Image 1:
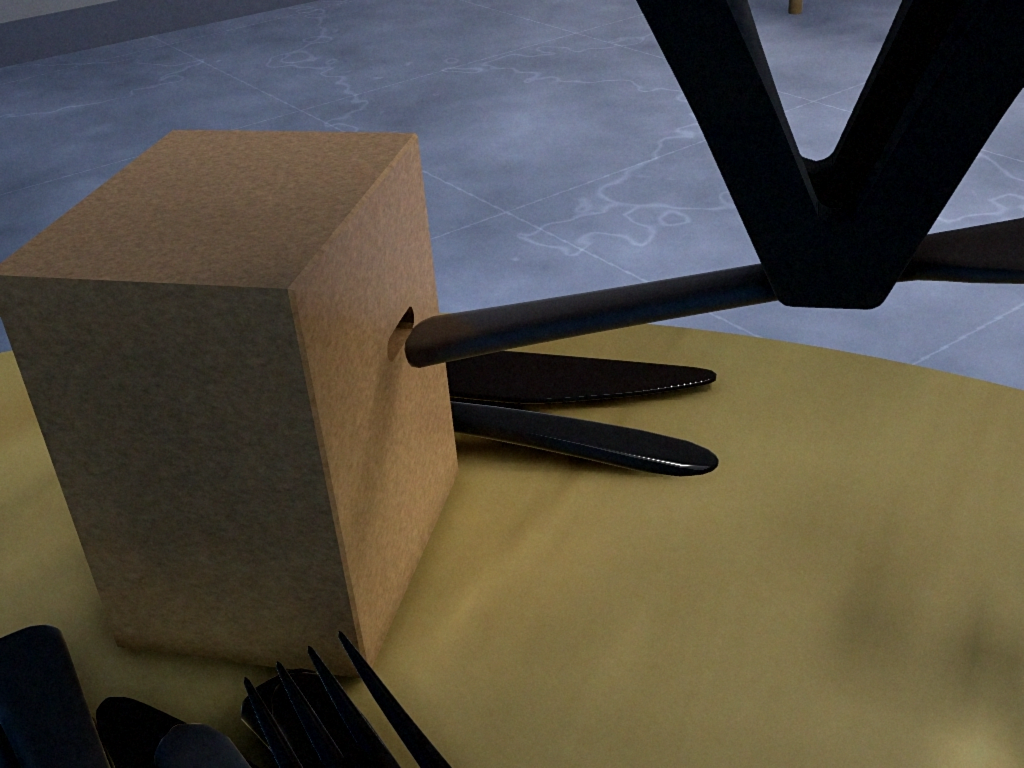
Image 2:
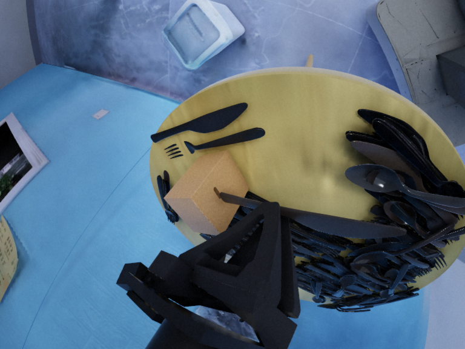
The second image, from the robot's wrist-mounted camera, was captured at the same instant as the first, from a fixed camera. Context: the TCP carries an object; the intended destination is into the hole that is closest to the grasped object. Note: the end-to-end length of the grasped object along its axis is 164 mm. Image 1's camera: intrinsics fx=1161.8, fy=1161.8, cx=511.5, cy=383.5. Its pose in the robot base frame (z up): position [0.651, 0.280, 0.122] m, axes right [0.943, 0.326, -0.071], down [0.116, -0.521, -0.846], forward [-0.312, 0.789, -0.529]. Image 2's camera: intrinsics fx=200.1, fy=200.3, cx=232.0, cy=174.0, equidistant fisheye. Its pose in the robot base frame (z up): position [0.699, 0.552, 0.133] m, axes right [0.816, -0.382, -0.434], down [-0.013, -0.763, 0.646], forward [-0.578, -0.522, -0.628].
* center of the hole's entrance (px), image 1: x=401, y=333
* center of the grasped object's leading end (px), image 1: x=413, y=343
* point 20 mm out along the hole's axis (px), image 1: x=513, y=339
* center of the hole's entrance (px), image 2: x=217, y=192
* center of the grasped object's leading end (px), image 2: x=222, y=197
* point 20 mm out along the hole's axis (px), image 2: x=232, y=192
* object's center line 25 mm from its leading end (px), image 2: x=238, y=201
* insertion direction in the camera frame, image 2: [-0.77, 0.09, 0.63]
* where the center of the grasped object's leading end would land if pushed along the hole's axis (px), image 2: x=219, y=197
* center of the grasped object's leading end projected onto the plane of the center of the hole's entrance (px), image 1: x=391, y=342

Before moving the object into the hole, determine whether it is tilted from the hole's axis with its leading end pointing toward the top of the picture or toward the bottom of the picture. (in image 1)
down

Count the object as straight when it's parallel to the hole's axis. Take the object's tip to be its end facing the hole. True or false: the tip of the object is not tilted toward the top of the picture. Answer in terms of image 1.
True

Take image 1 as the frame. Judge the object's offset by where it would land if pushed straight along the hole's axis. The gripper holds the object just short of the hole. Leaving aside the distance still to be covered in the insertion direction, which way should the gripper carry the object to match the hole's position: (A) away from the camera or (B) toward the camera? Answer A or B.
A

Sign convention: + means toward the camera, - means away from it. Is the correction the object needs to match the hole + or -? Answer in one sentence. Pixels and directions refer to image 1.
The correction is -.

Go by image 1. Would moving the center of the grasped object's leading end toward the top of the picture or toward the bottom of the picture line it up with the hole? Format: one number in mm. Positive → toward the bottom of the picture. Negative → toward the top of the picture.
-1.6

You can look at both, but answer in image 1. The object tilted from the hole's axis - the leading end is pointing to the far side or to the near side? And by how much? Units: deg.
7° to the far side

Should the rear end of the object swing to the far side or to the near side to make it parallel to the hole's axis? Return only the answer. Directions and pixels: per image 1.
far side

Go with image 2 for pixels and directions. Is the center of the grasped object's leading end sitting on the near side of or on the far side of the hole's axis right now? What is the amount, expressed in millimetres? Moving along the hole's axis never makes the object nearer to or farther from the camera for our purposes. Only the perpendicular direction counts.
2.6 mm to the far side

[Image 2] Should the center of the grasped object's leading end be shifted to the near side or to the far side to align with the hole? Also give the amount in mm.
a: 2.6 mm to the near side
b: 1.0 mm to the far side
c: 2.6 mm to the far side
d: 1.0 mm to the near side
a
